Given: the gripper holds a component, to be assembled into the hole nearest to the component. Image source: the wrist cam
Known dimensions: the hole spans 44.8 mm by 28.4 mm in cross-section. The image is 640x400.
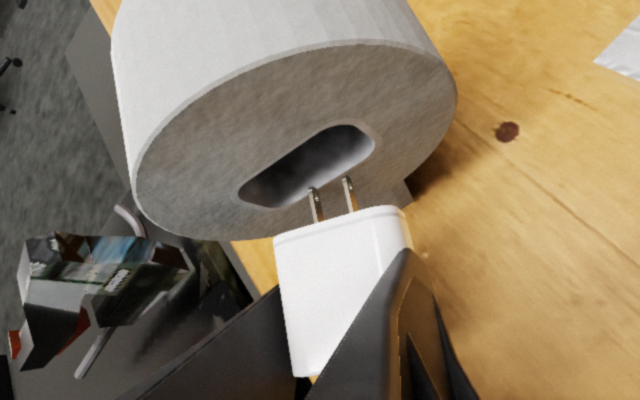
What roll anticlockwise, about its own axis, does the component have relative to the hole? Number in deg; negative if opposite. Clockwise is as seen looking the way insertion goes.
-8
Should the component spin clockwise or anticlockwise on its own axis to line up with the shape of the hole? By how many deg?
8° anticlockwise
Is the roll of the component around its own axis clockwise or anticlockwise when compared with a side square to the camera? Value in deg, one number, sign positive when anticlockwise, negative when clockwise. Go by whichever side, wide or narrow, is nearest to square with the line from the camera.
19
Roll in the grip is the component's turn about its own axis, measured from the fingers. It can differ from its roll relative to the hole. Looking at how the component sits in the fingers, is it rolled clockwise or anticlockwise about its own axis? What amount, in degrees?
11° clockwise
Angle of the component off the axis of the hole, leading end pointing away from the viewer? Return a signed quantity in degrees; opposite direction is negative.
-6
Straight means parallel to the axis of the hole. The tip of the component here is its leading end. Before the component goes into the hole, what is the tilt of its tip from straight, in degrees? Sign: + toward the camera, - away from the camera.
+6°
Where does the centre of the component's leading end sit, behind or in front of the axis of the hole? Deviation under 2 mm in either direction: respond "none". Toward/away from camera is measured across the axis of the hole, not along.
behind
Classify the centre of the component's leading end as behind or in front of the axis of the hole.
behind
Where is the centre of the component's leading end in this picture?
(329, 182)
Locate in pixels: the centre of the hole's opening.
(306, 171)
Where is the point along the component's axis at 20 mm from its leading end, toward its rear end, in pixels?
(340, 238)
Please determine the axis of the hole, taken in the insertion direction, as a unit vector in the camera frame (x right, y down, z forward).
[-0.32, -0.86, 0.40]
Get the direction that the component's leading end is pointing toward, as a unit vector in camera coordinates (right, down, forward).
[-0.18, -0.94, 0.30]
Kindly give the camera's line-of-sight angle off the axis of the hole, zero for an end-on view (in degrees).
62
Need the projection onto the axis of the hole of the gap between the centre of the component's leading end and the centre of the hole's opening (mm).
1.3
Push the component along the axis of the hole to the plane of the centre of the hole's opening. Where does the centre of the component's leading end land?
(327, 178)
